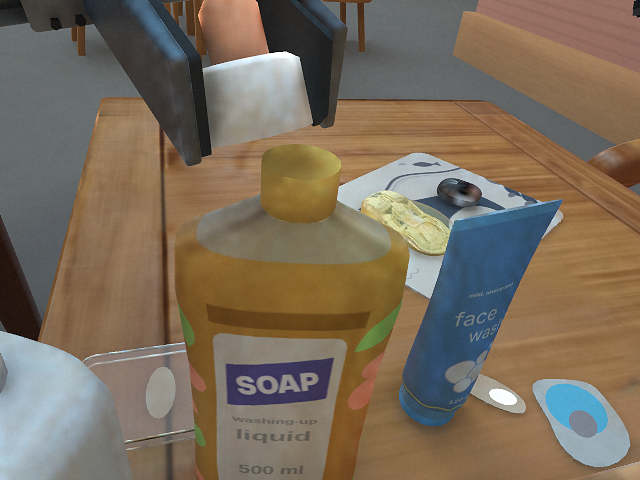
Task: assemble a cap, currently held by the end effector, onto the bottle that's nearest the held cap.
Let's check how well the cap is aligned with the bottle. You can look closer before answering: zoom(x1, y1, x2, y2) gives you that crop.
zoom(100, 0, 380, 280)
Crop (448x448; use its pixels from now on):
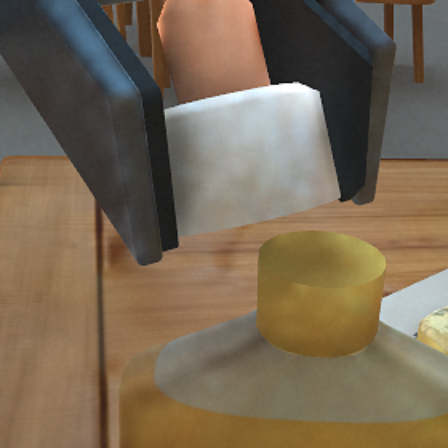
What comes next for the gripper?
Tilt the cap's tail end 16.6° right and 17.3° to the near side, pivoting on its lower end. Shift the cap 12.9 mm right and 9.3 mm to the far side. Then slide it straight on.
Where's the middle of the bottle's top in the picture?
(322, 257)
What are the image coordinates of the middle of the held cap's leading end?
(254, 214)
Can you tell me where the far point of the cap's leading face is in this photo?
(265, 205)
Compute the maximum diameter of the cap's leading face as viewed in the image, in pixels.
179
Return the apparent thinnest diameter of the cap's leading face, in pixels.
15
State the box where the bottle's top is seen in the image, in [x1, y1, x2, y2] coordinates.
[258, 230, 386, 288]
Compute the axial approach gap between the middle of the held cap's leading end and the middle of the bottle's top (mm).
11.6
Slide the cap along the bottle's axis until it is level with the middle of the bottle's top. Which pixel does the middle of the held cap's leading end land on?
(253, 274)
